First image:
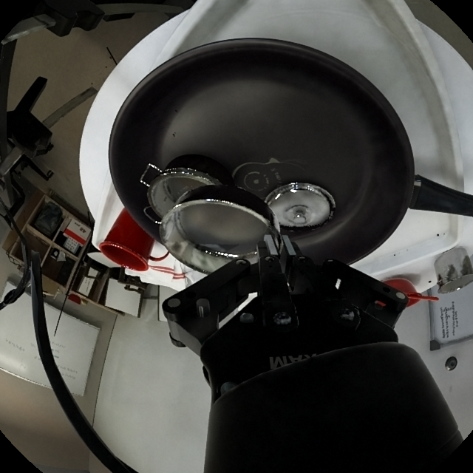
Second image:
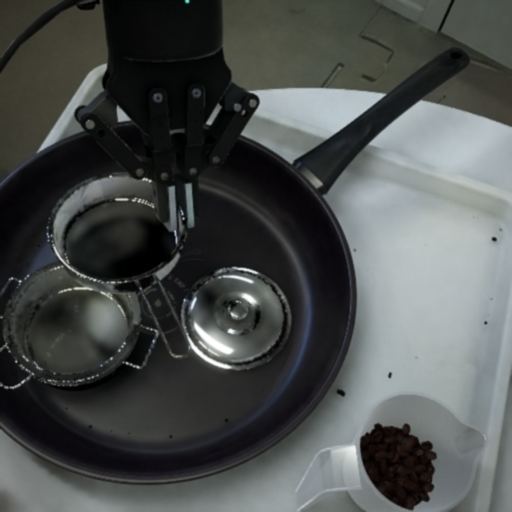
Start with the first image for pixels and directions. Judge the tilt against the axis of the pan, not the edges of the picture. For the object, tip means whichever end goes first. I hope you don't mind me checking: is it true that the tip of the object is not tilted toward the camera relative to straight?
Yes
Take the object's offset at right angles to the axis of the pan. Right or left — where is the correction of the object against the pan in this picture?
Right
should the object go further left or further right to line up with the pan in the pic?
further right
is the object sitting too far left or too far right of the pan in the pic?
too far left
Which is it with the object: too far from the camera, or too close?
Too close to the camera, 16.5 mm.
